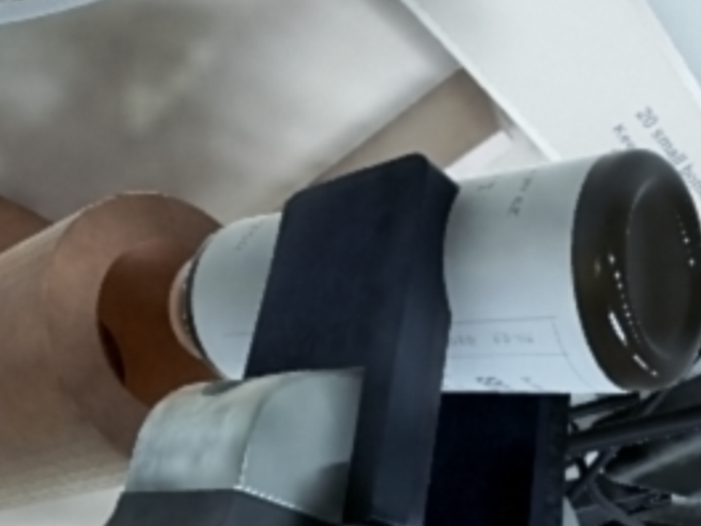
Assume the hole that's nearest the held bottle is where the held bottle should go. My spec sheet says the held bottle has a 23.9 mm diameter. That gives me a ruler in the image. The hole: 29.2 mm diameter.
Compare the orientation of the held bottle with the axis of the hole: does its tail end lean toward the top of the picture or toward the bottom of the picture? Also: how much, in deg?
down, 9.4°

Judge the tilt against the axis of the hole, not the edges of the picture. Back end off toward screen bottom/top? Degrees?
Toward screen bottom, 9.4°

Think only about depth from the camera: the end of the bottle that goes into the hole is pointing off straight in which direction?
Away from the camera

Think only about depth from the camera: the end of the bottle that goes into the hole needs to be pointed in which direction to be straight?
Toward the camera

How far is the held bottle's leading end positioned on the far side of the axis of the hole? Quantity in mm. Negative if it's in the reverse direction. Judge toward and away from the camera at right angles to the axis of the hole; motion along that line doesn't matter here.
-3.3

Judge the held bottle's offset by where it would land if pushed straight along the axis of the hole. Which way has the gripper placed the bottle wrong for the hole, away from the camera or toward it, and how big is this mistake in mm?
Toward the camera, 3.3 mm.

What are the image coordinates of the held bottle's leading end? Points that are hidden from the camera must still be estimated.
(215, 307)

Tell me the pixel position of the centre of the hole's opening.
(178, 327)

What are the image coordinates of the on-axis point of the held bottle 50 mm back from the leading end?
(495, 283)

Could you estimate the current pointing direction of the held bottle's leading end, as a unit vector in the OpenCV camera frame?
[-0.77, 0.05, 0.64]

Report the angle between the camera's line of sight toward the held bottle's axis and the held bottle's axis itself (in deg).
37.4°

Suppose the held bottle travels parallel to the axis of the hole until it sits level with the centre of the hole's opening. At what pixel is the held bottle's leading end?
(160, 327)

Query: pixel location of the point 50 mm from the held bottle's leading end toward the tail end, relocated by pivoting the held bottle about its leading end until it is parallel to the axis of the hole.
(501, 202)
